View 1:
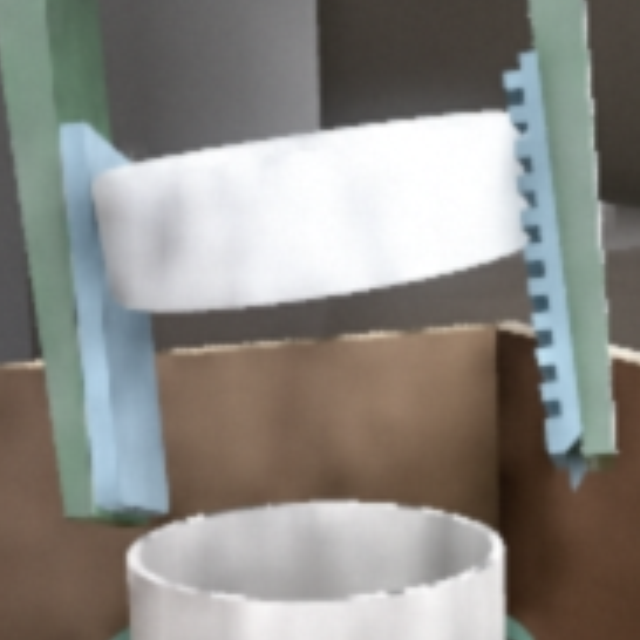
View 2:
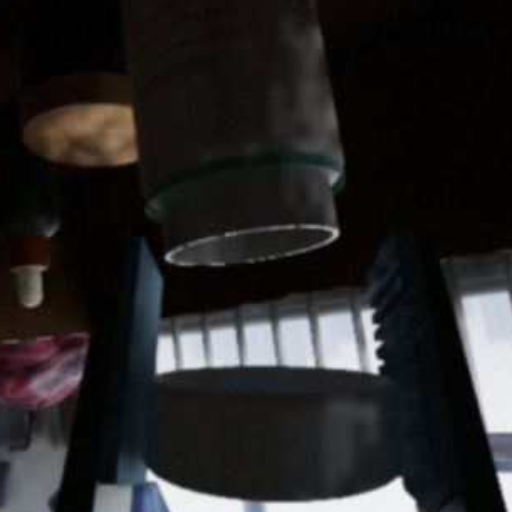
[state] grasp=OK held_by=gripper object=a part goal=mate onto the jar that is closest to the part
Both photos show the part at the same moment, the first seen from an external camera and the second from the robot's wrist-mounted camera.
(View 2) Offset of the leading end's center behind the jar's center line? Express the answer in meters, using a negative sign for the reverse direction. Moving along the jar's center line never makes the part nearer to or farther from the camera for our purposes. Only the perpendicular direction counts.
-0.0165
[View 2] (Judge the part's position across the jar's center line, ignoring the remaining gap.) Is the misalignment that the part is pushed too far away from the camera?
No
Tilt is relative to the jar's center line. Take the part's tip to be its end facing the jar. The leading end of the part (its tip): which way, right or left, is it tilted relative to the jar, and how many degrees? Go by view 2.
Right, 7°
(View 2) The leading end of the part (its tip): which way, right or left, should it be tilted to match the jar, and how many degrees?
Left, 7°
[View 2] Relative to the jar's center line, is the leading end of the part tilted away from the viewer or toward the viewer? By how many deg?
0°
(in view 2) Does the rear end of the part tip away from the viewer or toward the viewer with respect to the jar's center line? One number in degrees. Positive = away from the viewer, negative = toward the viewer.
0
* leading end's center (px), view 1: (324, 272)
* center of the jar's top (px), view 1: (316, 546)
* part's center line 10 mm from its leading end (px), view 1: (311, 189)
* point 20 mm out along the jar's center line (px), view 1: (311, 374)
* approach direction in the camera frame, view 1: [0.01, 0.97, 0.22]
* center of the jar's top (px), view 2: (251, 248)
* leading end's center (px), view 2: (268, 376)
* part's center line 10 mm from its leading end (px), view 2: (269, 427)
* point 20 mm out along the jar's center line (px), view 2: (263, 329)
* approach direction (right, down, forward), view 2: [-0.13, -0.98, 0.15]
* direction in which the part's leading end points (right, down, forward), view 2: [0.00, -0.99, 0.13]
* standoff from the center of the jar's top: 0.0295 m
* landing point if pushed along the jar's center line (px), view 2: (248, 235)
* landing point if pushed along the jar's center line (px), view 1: (330, 511)
